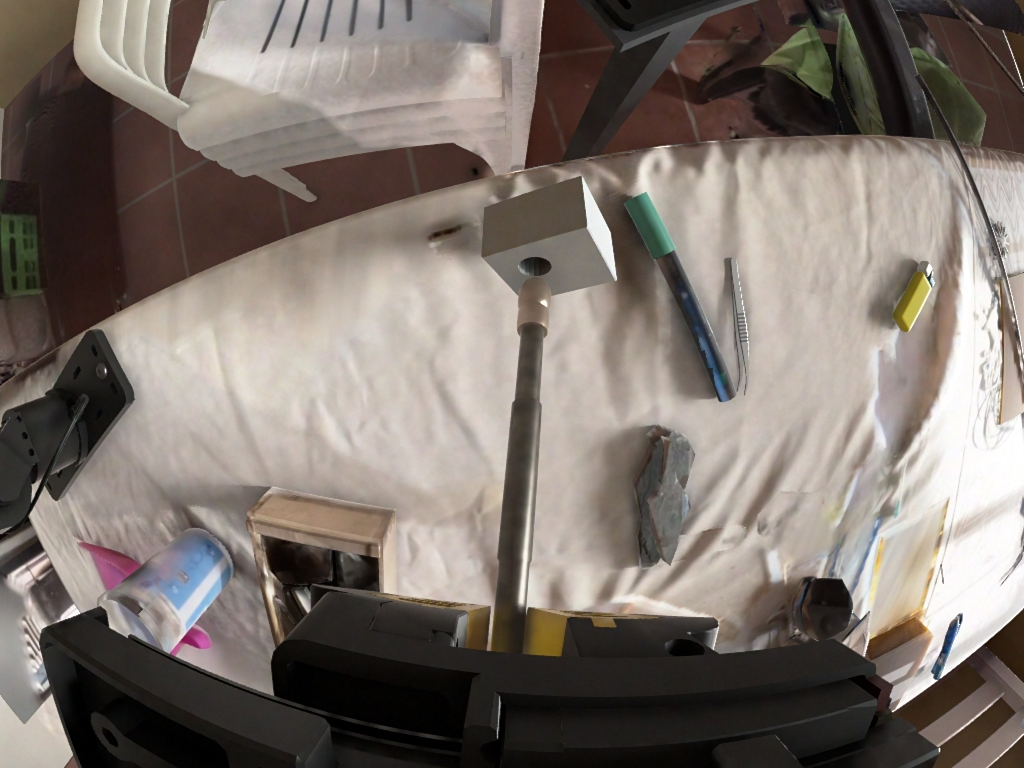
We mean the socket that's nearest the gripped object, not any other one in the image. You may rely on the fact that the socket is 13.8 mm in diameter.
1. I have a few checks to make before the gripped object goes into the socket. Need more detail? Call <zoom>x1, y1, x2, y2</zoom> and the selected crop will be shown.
<zoom>390, 220, 590, 420</zoom>
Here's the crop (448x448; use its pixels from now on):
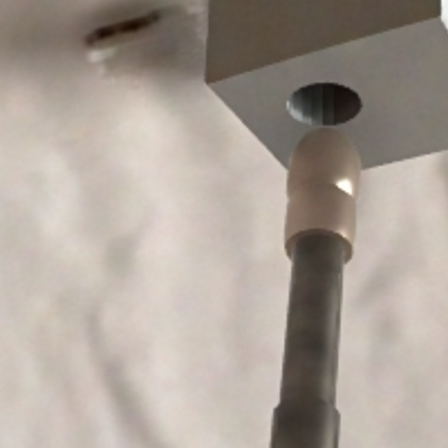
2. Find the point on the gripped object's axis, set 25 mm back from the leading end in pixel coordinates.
[319, 247]
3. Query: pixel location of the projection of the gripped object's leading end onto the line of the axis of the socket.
[325, 133]
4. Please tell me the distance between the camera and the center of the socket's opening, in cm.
19.2 cm
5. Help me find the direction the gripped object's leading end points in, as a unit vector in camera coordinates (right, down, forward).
[0.08, -0.84, 0.53]
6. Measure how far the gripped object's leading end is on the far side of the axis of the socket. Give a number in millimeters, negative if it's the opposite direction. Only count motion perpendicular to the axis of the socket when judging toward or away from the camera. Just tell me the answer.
3.0
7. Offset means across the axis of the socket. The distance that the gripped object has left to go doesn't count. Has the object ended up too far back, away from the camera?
Yes
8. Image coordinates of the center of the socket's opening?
[324, 105]
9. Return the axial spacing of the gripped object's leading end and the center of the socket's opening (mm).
6.6
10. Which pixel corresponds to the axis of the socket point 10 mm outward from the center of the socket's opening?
[325, 149]
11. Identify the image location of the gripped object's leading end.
[326, 142]
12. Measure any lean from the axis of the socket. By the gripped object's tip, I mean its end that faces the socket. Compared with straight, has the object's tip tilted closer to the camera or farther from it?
Farther from the camera.
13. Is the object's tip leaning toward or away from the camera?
It's leaning away from the camera.
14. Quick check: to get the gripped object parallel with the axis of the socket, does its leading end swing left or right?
left
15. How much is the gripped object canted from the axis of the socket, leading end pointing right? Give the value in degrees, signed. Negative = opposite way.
4
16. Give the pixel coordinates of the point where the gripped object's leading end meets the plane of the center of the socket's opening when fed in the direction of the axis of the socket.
[326, 114]
